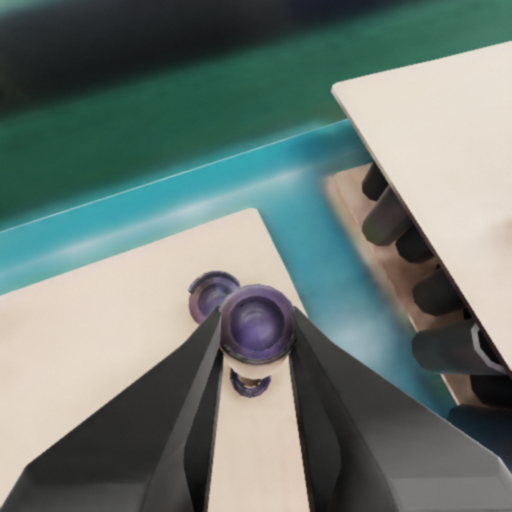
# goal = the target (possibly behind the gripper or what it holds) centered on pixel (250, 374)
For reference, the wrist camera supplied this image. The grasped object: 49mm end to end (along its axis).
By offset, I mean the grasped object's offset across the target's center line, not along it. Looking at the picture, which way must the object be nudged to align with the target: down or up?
Down
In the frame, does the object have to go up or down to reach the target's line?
It has to go down in the frame.
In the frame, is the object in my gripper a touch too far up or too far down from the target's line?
up
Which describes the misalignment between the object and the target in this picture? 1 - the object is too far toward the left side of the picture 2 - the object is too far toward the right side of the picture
2
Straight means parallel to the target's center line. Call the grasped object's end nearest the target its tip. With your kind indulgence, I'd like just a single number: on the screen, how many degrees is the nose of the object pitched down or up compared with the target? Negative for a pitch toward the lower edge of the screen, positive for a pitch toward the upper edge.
-6.3°
